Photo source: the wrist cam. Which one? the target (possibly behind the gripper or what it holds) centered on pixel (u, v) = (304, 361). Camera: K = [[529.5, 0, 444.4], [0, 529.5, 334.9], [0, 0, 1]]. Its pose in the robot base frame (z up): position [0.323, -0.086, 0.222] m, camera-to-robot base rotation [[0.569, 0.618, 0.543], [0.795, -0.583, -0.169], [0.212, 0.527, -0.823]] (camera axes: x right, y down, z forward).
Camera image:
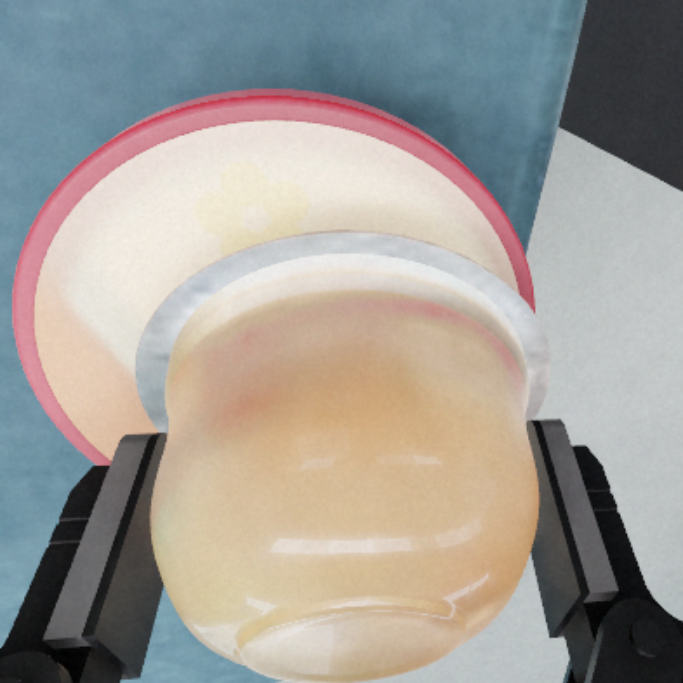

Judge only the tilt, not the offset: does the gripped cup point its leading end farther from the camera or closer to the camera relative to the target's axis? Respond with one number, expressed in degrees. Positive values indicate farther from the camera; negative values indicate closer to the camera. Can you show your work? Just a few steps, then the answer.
If it were straight, the gripped cup would be seen about 40° from end-on
It's seen about 50° from end-on
Its rear end leans 50 - 40 = 10° farther from the camera, so its leading end points closer to the camera
Final answer: -10
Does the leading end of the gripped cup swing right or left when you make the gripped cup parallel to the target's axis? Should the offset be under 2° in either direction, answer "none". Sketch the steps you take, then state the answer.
Leading end at (359,406)
50 mm back along its center line: (358,635)
If it were straight, that would be at (383,606)
The difference has a component of 25.6 px left
At about 6.19 px/mm, that's 25.6 / 6.19 = 4.1 mm
Its rear end leans asin(4.1 / 50) = 5° that way, so its leading end points right
Final answer: Left
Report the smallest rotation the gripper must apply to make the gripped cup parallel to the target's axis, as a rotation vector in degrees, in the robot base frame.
[-10, -5, 0]
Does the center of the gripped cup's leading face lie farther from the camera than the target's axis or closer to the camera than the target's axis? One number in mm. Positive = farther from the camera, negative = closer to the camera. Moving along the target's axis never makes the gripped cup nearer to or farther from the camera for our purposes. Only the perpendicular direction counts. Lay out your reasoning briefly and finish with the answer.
Leading end at (359,406), target at (304,361)
Gap along the axis ≈ 11.3 mm
Pushed straight on, it lands at (355,378)
Its miss has a component of 20.4 px farther from the camera
Scale that way ≈ 3.26 px/mm
Offset = 20.4 / 3.26 = 6.3 mm
Final answer: 6.3
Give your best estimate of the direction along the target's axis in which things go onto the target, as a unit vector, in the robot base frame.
[0.00, 0.00, -1.00]
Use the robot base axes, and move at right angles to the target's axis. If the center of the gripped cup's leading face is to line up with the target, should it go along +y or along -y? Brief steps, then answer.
Move right ≈ -12.2 mm, along [0.64, 0.77, 0.00]
Move farther from the camera ≈ -6.3 mm, along [0.77, -0.64, 0.00]
y: -12.2 × 0.77 + -6.3 × -0.64 = -5.4 mm
Final answer: -y
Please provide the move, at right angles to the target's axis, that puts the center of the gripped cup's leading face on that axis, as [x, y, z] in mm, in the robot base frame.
[-12.6, -5.4, 0.0]
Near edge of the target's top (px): (280,95)
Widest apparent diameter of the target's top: 528 px
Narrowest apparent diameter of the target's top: 427 px
